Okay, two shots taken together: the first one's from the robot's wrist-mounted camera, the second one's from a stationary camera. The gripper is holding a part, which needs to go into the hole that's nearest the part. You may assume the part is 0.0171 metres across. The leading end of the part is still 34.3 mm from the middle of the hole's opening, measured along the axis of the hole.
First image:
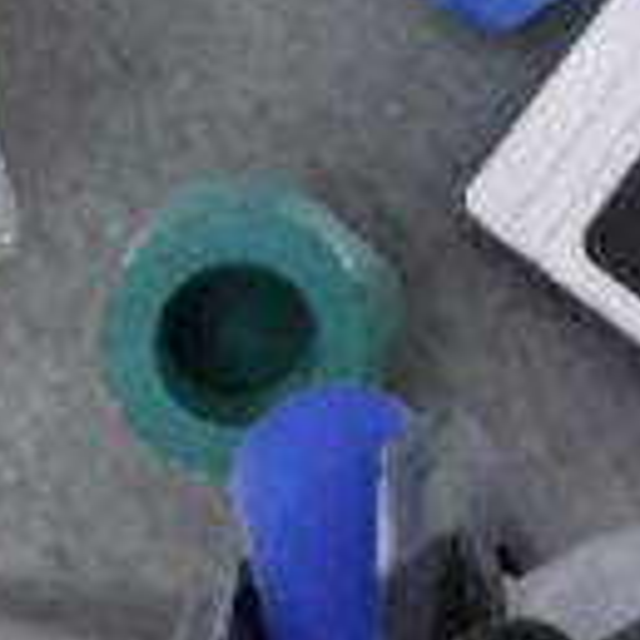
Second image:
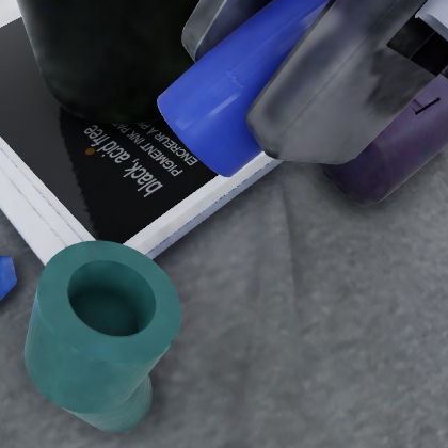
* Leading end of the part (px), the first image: (326, 463)
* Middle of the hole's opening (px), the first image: (236, 344)
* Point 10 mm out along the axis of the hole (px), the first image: (235, 370)
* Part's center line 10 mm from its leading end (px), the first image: (354, 548)
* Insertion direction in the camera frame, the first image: [-0.05, -0.01, 1.00]
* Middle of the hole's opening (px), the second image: (112, 296)
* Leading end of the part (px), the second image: (194, 136)
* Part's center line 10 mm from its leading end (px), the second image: (242, 96)
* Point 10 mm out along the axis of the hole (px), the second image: (128, 264)
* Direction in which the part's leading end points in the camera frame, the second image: [-0.70, 0.51, 0.50]
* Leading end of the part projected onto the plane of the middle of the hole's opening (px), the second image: (127, 269)
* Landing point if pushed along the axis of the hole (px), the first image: (310, 354)
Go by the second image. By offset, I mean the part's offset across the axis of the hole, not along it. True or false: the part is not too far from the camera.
False
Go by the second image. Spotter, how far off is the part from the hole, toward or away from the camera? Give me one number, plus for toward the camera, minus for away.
-8.2 mm
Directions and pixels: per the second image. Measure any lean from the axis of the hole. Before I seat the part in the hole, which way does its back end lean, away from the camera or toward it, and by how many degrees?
Away from the camera, by 13 degrees.
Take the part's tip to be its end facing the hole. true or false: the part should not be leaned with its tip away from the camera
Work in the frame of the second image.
false
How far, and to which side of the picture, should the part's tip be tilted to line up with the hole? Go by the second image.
21° to the right
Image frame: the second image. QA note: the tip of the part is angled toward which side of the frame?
Left
